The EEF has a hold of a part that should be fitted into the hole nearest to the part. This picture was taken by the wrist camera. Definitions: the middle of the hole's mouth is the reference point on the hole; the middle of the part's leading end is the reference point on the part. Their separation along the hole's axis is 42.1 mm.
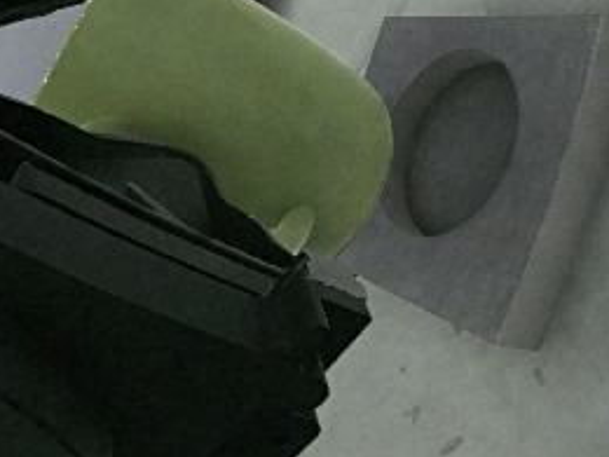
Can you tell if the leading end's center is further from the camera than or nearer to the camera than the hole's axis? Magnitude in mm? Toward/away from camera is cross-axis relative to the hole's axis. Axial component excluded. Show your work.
Leading end at (344, 192), hole at (442, 140)
Gap along the axis ≈ 42.1 mm
Pushed straight in, it lands at (431, 221)
Its miss has a component of 20.2 px nearer to the camera
Scale that way ≈ 1.8 px/mm
Offset = 20.2 / 1.8 = 11.2 mm
Answer: Nearer, 11.2 mm

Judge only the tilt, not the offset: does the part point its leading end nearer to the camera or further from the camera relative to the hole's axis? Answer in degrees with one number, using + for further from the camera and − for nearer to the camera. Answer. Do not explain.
-15

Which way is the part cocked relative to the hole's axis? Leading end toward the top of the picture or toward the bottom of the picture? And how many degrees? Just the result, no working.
Down, 5°

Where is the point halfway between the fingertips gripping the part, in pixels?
(136, 174)

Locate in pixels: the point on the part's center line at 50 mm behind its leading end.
(212, 126)

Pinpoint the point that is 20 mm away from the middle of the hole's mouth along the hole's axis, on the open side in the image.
(404, 125)

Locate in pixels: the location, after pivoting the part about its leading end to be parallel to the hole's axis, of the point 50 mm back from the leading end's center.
(217, 147)
